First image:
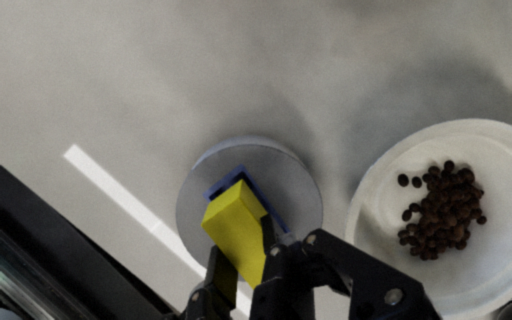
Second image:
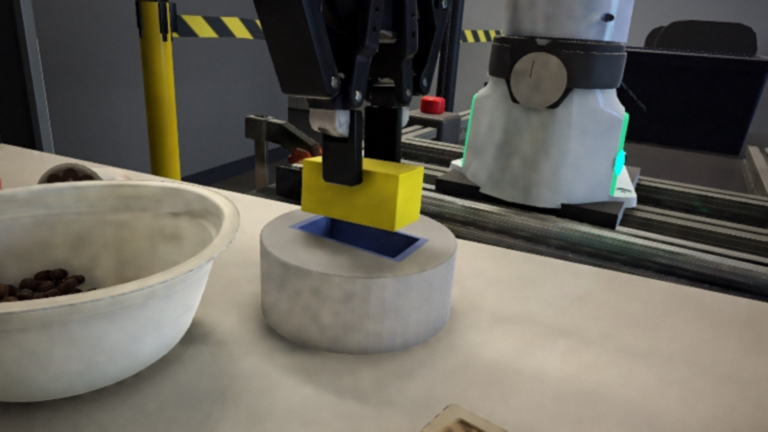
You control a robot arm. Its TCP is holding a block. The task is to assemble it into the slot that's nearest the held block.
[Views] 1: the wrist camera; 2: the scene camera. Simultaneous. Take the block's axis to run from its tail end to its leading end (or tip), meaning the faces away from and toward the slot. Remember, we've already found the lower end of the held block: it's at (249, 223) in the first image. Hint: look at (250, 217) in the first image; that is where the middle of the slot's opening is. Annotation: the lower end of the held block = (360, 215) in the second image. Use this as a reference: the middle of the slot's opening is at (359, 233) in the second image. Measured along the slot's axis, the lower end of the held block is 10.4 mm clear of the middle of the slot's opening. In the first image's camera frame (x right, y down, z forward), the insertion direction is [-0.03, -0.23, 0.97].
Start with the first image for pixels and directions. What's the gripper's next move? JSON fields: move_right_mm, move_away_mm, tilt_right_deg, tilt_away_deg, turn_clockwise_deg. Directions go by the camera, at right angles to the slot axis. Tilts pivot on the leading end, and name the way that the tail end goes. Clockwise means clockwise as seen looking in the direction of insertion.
{"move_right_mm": 0.2, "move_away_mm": -0.1, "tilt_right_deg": 1, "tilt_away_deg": -5, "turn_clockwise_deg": -1}
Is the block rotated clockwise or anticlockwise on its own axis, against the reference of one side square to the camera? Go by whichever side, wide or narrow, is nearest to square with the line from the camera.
anticlockwise
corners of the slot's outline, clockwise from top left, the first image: (206, 195), (243, 170), (291, 238), (256, 260)
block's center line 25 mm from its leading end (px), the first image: (249, 244)
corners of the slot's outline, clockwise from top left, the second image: (296, 227), (331, 213), (423, 239), (392, 258)
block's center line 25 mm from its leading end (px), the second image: (362, 170)
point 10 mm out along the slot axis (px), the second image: (360, 216)
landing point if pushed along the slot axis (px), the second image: (359, 233)
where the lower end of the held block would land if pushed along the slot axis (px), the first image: (249, 217)
